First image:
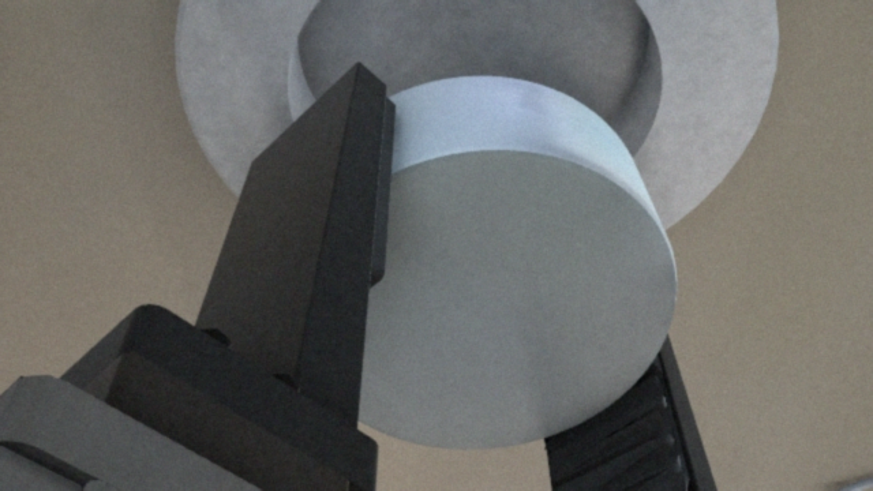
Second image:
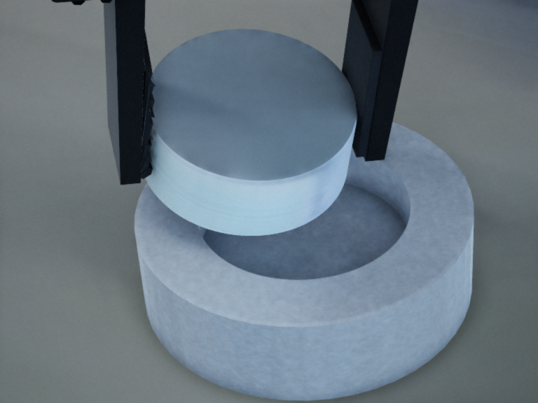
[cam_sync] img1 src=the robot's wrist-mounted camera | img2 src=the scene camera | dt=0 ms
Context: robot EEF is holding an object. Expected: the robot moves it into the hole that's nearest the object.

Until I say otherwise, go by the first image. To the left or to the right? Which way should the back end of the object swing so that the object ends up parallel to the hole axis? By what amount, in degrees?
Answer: left, 4°
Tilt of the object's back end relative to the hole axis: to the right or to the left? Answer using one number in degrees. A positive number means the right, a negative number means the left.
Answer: +4
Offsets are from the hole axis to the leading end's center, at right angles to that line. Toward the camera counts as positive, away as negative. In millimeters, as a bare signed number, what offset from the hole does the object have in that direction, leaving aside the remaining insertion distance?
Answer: -22.2
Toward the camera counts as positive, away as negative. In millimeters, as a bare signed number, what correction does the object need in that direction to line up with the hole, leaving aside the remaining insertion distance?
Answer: 22.2
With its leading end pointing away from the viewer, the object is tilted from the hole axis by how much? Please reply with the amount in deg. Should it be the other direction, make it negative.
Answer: +12
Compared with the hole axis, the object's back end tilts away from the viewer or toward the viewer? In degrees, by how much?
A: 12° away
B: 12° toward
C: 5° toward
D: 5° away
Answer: B
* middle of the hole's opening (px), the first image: (473, 104)
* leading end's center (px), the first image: (471, 234)
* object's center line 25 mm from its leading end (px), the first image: (484, 315)
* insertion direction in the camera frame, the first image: [0.01, -0.74, 0.67]
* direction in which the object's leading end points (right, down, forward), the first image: [-0.05, -0.58, 0.81]
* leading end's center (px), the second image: (244, 156)
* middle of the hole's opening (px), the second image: (303, 207)
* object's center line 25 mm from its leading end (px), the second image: (250, 104)
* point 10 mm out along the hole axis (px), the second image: (301, 184)
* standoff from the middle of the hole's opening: 13.5 mm
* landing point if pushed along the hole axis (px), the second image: (246, 188)
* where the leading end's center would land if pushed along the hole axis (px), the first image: (470, 187)
